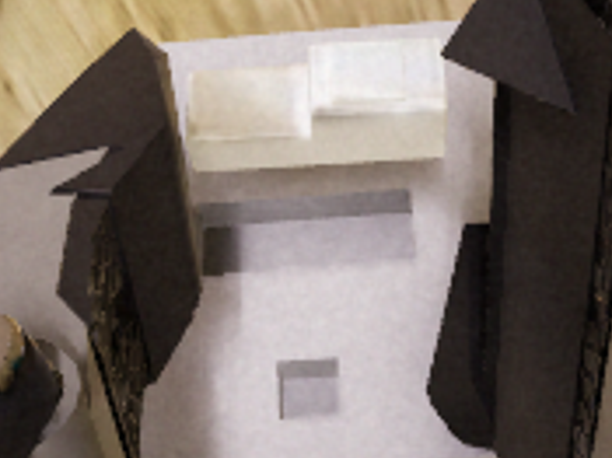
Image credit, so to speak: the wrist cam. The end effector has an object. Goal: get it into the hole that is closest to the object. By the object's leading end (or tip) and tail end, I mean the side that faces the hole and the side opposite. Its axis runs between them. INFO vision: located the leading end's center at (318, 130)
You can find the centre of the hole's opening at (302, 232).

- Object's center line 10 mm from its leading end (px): (311, 73)
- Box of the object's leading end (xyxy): [194, 88, 445, 174]
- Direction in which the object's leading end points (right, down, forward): [0.01, 0.51, 0.86]
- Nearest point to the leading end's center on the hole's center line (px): (282, 137)
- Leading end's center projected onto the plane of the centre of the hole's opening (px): (333, 226)
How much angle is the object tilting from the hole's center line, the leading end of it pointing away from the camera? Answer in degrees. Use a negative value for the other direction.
0
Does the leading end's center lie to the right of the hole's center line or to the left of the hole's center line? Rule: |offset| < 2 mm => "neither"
Right
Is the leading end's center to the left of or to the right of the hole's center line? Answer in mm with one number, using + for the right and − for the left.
3.8
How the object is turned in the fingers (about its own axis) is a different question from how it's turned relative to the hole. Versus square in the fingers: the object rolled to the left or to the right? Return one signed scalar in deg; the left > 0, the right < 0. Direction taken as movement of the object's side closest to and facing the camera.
0
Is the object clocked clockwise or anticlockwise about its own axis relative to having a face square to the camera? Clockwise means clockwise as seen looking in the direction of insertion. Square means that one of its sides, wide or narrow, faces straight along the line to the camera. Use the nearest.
Clockwise
